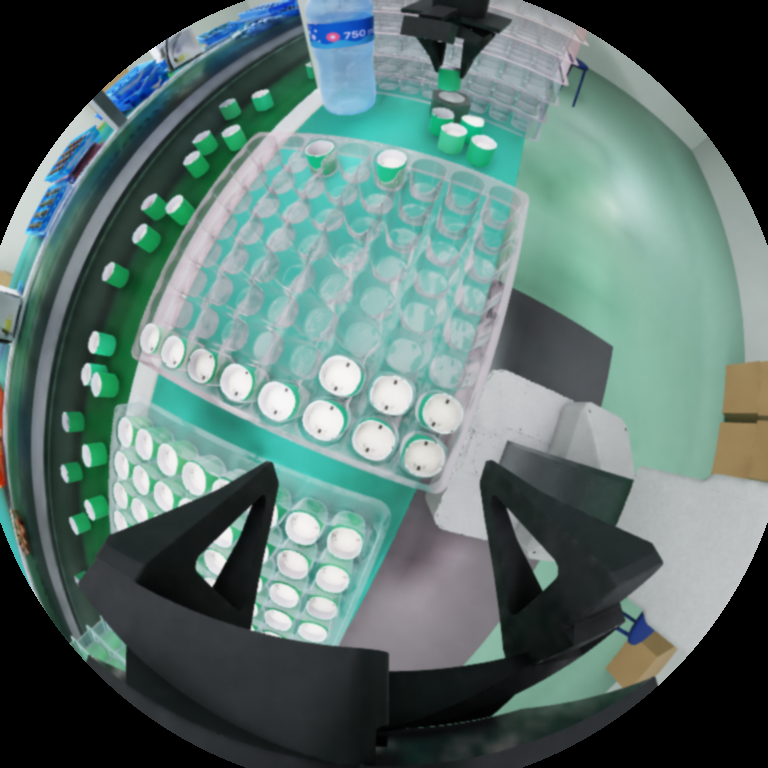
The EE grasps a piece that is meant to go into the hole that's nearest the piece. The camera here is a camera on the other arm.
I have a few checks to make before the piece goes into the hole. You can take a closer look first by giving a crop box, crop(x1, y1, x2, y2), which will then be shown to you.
crop(390, 60, 490, 160)
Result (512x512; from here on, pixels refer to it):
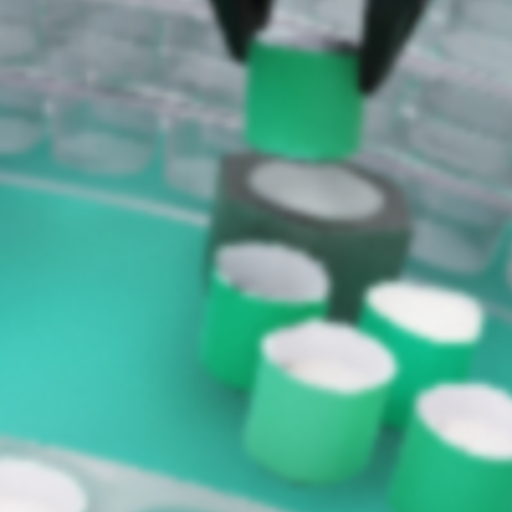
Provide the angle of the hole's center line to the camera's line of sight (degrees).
63
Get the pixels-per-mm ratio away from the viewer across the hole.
1.5
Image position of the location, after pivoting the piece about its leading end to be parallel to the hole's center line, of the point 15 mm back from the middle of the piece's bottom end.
[309, 113]
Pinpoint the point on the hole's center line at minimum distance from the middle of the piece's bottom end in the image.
[321, 166]
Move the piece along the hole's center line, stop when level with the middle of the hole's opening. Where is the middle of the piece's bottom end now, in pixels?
[296, 179]
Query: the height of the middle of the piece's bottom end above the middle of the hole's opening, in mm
8
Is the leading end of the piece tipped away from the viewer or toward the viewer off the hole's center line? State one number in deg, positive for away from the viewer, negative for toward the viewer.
-13
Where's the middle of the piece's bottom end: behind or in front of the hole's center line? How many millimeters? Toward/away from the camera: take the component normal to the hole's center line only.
Unclear from this view: somewhere between 1 mm in front and 14 mm behind. A closer look or another angle would help.
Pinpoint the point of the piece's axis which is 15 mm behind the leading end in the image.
[305, 109]
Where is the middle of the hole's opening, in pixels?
[316, 188]
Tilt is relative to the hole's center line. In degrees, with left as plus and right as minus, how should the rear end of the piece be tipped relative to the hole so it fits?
-5°
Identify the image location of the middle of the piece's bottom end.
[300, 157]
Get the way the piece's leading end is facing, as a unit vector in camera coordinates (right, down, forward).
[0.04, 0.29, 0.96]
